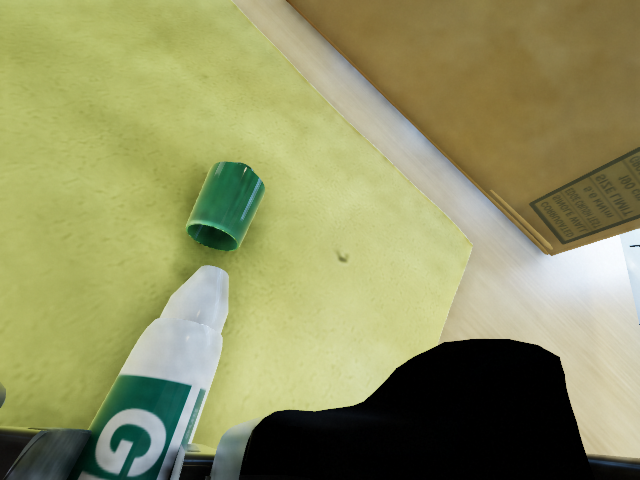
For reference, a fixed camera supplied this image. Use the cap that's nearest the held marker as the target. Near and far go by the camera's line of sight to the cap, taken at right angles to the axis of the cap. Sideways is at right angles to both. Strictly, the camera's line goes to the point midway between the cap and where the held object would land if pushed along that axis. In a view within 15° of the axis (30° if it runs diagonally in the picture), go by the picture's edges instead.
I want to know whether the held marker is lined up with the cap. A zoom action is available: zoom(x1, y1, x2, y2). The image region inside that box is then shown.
zoom(0, 140, 340, 480)
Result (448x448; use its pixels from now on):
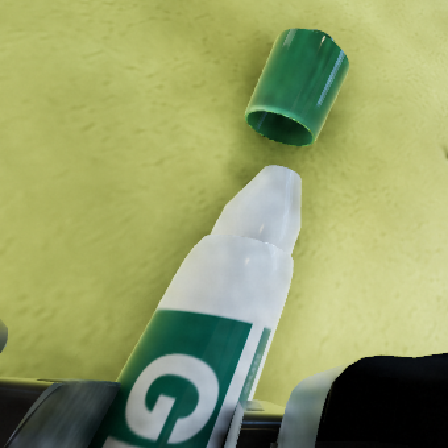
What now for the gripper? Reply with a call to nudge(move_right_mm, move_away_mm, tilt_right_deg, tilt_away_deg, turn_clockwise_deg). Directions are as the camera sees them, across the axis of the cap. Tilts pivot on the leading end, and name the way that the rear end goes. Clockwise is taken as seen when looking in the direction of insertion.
nudge(-4.1, 0.2, 1, 10, 0)
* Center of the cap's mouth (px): (280, 129)
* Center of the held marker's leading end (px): (282, 175)
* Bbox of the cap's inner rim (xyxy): [246, 110, 313, 145]
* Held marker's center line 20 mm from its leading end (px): (240, 272)
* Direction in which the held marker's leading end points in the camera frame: [0.10, -0.76, 0.64]
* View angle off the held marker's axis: 63°
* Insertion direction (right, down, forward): [0.16, -0.85, 0.51]
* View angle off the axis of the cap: 66°
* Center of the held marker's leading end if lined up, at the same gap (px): (262, 169)
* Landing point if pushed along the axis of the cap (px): (298, 136)
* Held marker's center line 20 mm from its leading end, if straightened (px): (241, 275)
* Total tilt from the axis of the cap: 10°
